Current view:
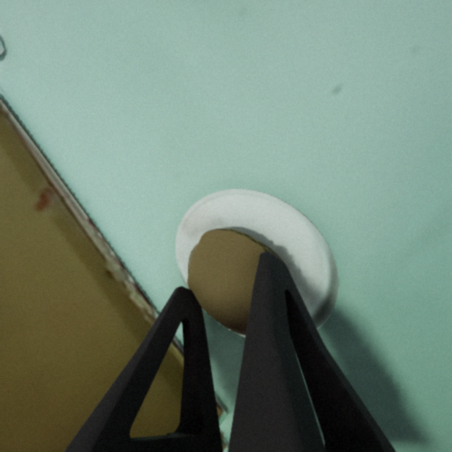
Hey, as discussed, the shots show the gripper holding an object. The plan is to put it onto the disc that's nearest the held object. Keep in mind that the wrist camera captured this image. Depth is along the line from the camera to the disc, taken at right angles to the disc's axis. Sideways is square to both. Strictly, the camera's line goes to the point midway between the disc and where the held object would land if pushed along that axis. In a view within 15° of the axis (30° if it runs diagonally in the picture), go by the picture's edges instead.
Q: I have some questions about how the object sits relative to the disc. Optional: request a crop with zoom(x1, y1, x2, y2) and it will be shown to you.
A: zoom(150, 160, 380, 390)
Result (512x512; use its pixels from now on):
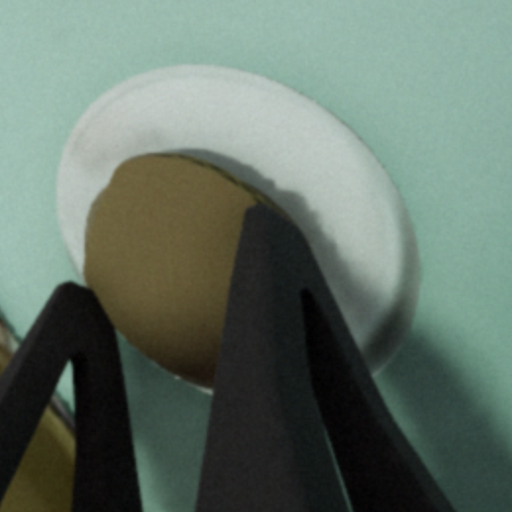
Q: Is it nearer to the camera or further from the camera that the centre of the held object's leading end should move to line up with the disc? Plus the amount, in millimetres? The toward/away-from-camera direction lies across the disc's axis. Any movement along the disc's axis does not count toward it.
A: 3.4 mm further
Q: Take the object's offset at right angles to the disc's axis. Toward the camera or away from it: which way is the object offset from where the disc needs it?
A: Toward
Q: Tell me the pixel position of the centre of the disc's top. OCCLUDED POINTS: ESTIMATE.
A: (189, 283)
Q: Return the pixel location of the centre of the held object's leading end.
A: (183, 268)
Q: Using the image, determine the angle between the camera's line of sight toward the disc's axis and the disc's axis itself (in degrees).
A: 42
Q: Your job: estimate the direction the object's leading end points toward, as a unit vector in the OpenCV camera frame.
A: [0.47, -0.34, 0.81]
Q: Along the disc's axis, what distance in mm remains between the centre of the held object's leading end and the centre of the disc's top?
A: 1.5 mm
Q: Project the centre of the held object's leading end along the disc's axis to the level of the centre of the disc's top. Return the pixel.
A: (186, 264)
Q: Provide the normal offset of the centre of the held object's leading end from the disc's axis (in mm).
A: 4.6
